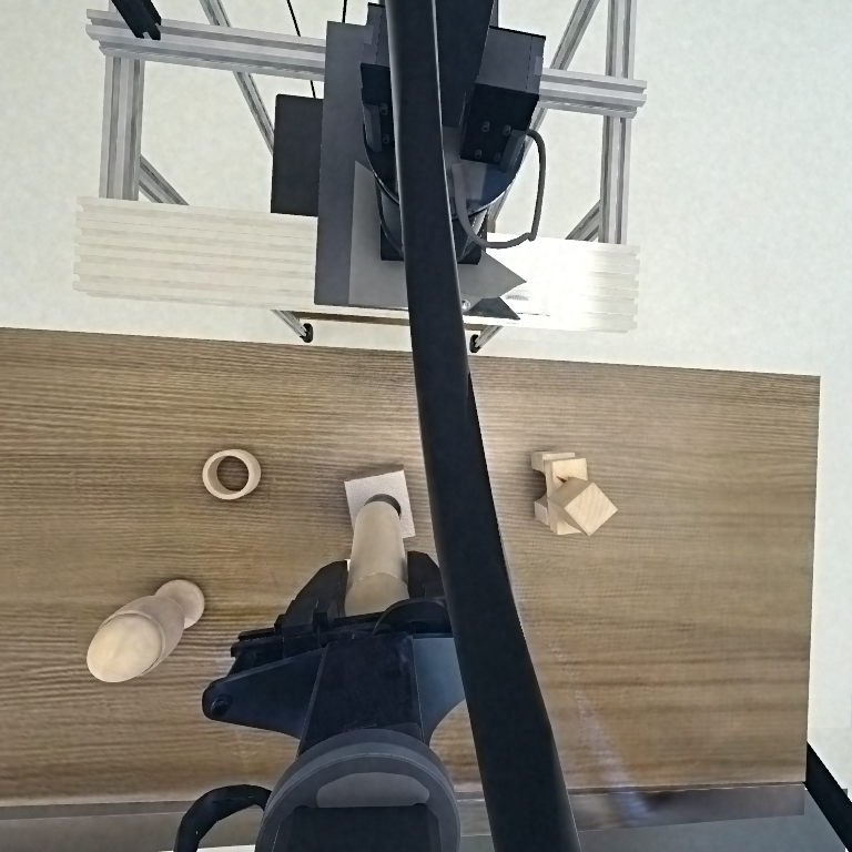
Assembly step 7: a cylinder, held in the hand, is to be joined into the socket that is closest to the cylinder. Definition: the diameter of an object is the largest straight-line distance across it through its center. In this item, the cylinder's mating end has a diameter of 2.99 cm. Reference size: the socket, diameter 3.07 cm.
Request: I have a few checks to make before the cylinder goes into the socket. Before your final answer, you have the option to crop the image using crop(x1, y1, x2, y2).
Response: crop(290, 470, 460, 640)
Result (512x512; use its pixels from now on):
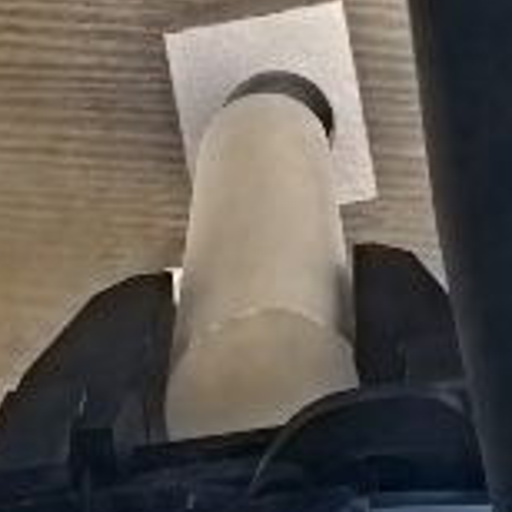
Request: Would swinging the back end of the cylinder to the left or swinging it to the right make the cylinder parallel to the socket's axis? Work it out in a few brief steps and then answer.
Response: Leading end at (264, 155)
50 mm back along its center line: (264, 265)
If it were straight, that would be at (248, 229)
The difference has a component of 16.1 px to the right
At about 5.48 px/mm, that's 16.1 / 5.48 = 2.9 mm
Its back end leans asin(2.9 / 50) = 3° that way, so its leading end points to the left
=> left
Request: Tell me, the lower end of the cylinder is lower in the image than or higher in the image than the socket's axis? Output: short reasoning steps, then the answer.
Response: Leading end at (264, 155), socket at (276, 129)
Gap along the axis ≈ 33.4 mm
Pushed straight in, it lands at (271, 120)
Its miss has a component of 8.8 px toward the top of the picture
Scale that way ≈ 3.83 px/mm
Offset = 8.8 / 3.83 = 2.3 mm
=> higher
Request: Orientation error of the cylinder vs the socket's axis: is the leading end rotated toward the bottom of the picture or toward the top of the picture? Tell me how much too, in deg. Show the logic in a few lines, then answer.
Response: Leading end at (264, 155)
50 mm back along its center line: (264, 265)
If it were straight, that would be at (248, 229)
The difference has a component of 37.6 px toward the bottom of the picture
At about 5.48 px/mm, that's 37.6 / 5.48 = 6.9 mm
Its back end leans asin(6.9 / 50) = 8° that way, so its leading end points toward the top of the picture
=> 8 degrees up
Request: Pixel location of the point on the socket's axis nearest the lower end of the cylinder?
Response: (270, 165)
